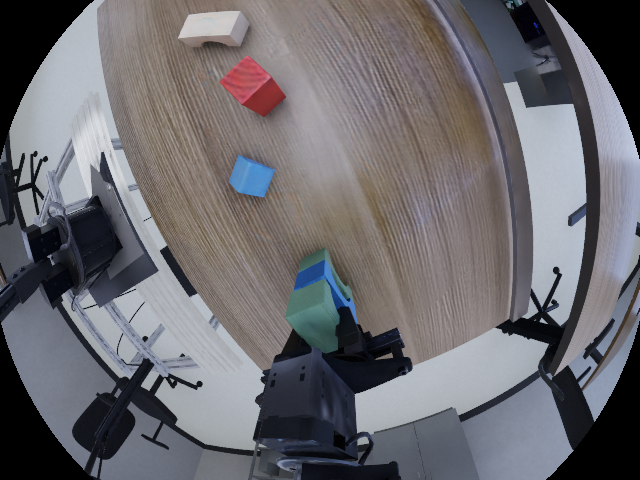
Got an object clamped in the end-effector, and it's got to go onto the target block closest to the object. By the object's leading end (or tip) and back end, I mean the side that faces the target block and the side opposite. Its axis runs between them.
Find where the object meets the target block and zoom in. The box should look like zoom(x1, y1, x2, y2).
zoom(280, 250, 390, 360)
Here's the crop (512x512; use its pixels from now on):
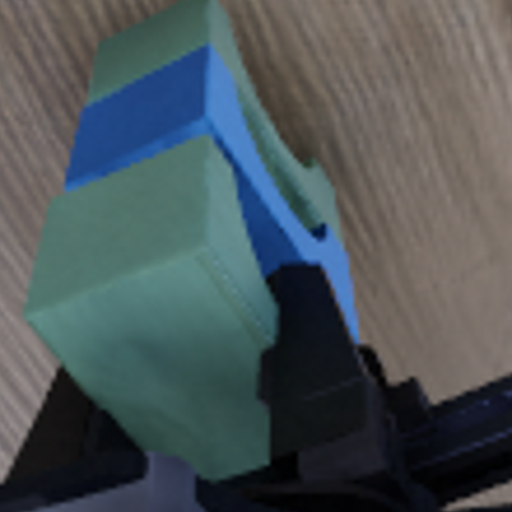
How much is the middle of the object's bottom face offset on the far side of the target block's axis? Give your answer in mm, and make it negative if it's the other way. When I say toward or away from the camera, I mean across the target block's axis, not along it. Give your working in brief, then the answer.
Leading end at (214, 293), target block at (218, 272)
Gap along the axis ≈ 8.6 mm
Pushed straight on, it lands at (215, 263)
Its miss has a component of 9.0 px nearer to the camera
Scale that way ≈ 4.31 px/mm
Offset = 9.0 / 4.31 = 2.1 mm
So: -2.1
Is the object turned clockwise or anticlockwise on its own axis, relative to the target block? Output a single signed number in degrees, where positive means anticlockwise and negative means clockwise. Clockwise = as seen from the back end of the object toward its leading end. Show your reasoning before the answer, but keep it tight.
Across its leading end, its midline runs from (140, 321) to (292, 262)
Matched to the target block, that would run from (141, 323) to (291, 260)
So it's rolled about 2° clockwise
So: -2
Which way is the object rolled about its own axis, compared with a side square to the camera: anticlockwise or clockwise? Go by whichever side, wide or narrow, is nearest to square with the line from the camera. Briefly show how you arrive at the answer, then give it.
Across its leading end, its midline runs from (140, 321) to (292, 262)
Square to the camera, that would run from (128, 291) to (300, 294)
So it's rolled about 29° anticlockwise
So: Anticlockwise
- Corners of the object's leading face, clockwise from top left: (48, 198), (208, 128), (362, 372), (219, 424)
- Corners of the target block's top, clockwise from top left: (58, 187), (208, 114), (363, 345), (226, 401)
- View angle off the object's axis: 40 degrees
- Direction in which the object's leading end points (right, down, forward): [0.04, -0.37, 0.93]
